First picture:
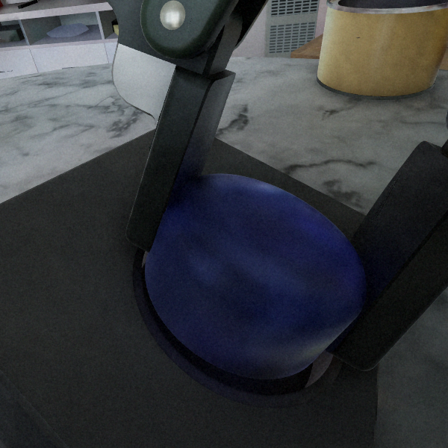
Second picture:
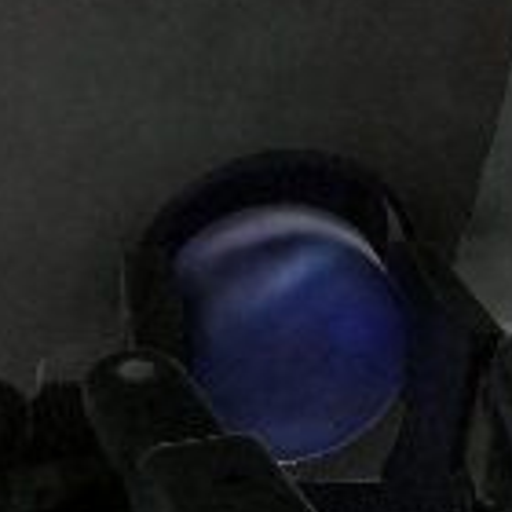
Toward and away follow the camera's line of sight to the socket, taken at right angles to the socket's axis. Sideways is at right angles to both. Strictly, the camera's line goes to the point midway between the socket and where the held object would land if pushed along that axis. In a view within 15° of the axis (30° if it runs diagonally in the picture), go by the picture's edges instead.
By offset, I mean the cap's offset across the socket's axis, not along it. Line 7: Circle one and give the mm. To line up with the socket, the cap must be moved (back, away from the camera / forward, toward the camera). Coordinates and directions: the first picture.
Back, away from the camera, 3.8 mm
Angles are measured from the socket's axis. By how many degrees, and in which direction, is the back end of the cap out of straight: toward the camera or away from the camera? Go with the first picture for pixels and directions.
5°, away from the camera
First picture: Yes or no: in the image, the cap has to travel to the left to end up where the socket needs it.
No
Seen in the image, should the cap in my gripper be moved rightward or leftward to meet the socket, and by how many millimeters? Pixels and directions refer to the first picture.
Rightward, 0.8 mm
